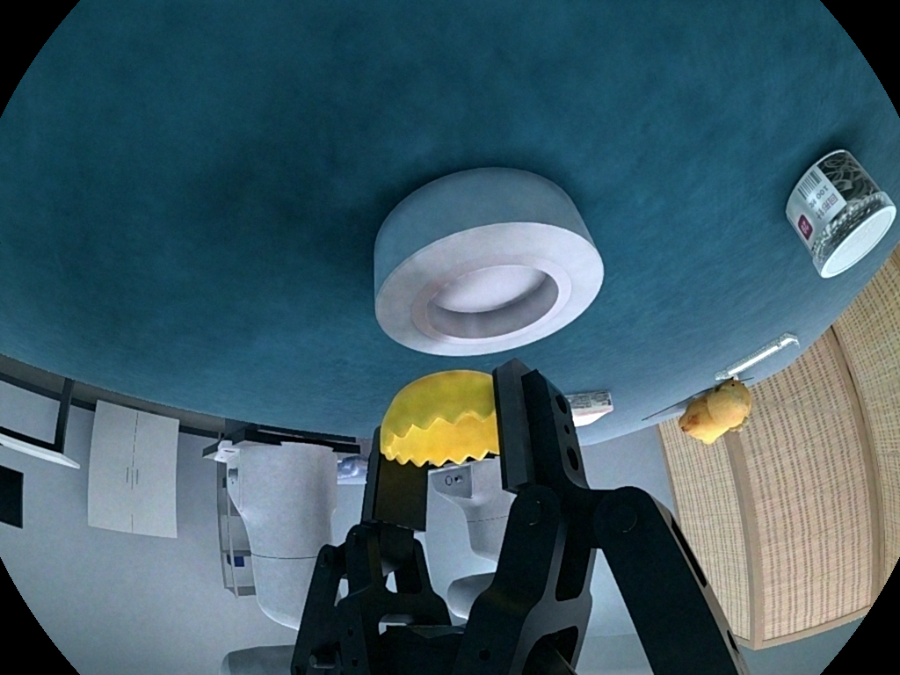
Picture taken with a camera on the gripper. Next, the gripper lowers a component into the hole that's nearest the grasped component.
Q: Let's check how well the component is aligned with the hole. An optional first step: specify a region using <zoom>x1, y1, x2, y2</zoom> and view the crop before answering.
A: <zoom>280, 160, 680, 560</zoom>
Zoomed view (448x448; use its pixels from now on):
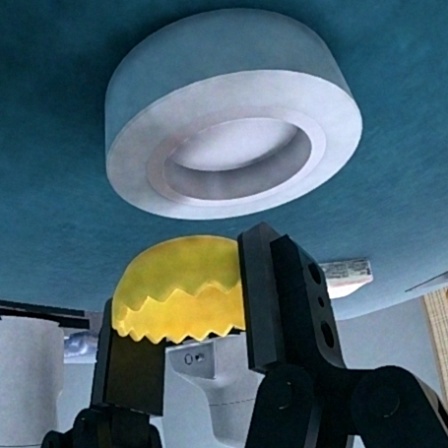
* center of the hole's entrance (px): [238, 165]
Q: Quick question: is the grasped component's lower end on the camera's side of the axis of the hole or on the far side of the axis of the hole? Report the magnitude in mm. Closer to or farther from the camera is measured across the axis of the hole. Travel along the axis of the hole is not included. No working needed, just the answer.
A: 8.0 mm to the far side
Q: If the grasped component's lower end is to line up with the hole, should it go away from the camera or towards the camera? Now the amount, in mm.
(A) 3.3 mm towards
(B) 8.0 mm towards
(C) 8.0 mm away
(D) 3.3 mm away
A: B
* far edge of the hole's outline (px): [239, 198]
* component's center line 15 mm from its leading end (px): [195, 303]
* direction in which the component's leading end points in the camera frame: [-0.14, -0.81, 0.56]
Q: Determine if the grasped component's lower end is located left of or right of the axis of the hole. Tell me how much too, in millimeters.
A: 20.1 mm left
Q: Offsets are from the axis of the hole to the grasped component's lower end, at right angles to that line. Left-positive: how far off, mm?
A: 20.1 mm
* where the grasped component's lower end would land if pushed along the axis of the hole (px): [178, 189]
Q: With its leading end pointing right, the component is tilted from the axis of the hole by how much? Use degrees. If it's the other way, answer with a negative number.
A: -1
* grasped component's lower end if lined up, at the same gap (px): [254, 236]
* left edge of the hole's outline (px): [163, 179]
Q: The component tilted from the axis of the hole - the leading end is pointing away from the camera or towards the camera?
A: away
